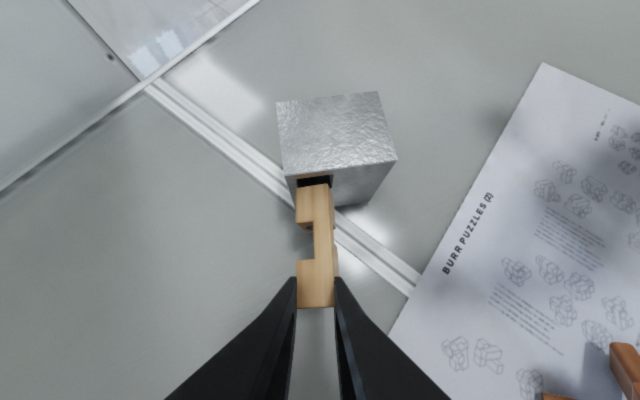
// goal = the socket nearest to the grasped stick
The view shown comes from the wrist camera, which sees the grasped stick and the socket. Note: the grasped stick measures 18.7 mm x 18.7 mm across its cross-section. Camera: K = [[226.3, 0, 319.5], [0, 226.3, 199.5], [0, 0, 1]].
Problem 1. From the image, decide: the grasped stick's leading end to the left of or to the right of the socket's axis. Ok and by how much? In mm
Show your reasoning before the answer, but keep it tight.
Leading end at (315, 192), socket at (314, 184)
Gap along the axis ≈ 2.9 mm
Pushed straight in, it lands at (314, 187)
Its miss has a component of 0.7 px left
Scale that way ≈ 1.71 px/mm
Offset = 0.7 / 1.71 = 0.4 mm
Answer: left, 0.4 mm
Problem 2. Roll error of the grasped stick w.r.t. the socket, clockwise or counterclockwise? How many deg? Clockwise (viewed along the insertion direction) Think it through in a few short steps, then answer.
Across its leading end, its midline runs from (300, 194) to (330, 189)
Matched to the socket, that would run from (299, 192) to (331, 191)
So it's rolled about 13° counterclockwise
Answer: counterclockwise, 13°
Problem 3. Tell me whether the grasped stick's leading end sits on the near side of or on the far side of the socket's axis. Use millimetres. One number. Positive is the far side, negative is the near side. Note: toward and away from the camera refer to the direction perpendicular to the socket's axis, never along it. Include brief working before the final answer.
Leading end at (315, 192), socket at (314, 184)
Gap along the axis ≈ 2.9 mm
Pushed straight in, it lands at (314, 187)
Its miss has a component of 3.4 px to the far side
Scale that way ≈ 0.65 px/mm
Offset = 3.4 / 0.65 = 5.2 mm
Answer: 5.2
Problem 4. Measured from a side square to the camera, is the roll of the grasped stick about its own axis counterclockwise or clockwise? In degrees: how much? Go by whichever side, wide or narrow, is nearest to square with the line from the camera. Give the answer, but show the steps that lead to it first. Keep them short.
Across its leading end, its midline runs from (300, 194) to (330, 189)
Square to the camera, that would run from (299, 192) to (331, 191)
So it's rolled about 13° counterclockwise
Answer: counterclockwise, 13°
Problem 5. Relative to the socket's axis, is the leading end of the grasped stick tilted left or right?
right
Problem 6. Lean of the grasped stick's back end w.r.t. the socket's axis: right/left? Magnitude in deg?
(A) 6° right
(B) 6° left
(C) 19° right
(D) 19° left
B
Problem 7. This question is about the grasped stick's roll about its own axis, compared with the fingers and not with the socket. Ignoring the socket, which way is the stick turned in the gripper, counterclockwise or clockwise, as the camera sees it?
It's turned counterclockwise in the gripper.
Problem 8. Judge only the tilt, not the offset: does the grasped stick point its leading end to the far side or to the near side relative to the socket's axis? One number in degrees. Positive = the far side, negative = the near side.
7
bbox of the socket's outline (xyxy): [295, 174, 333, 193]
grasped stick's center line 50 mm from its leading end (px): (319, 281)
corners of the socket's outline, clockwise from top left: (295, 179), (333, 174), (331, 188), (298, 193)
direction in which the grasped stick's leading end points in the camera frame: [-0.04, -0.90, 0.43]
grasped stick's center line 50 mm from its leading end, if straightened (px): (329, 280)
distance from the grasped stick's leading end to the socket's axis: 5.3 mm
